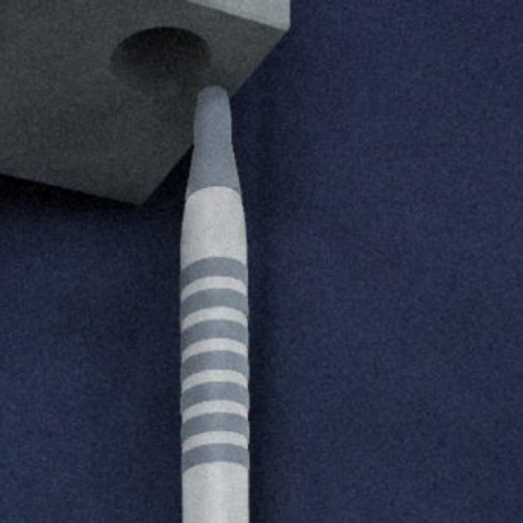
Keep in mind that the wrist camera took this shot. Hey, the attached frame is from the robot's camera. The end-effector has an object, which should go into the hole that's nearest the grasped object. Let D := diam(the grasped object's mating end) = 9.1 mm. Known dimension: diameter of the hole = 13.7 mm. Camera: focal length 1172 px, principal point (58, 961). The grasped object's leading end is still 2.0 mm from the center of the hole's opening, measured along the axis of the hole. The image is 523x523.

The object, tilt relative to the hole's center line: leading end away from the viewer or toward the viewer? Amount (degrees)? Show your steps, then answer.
Leading end at (212, 91)
50 mm back along its center line: (215, 470)
If it were straight, that would be at (211, 474)
The difference has a component of 4.0 px toward the viewer
At about 2.47 px/mm, that's 4.0 / 2.47 = 1.6 mm
Its tail end leans asin(1.6 / 50) = 2° that way, so its leading end points away from the viewer
=> away, 2°

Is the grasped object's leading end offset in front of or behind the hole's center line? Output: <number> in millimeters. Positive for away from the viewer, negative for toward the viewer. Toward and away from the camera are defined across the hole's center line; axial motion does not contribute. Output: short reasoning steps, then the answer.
Leading end at (212, 91), hole at (160, 64)
Gap along the axis ≈ 2.0 mm
Pushed straight in, it lands at (212, 75)
Its miss has a component of 15.5 px away from the viewer
Scale that way ≈ 5.09 px/mm
Offset = 15.5 / 5.09 = 3.0 mm
=> 3.0
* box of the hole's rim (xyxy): [108, 26, 212, 98]
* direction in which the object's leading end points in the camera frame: [-0.02, -1.00, -0.04]
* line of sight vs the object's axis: 56°
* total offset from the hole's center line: 7.5 mm
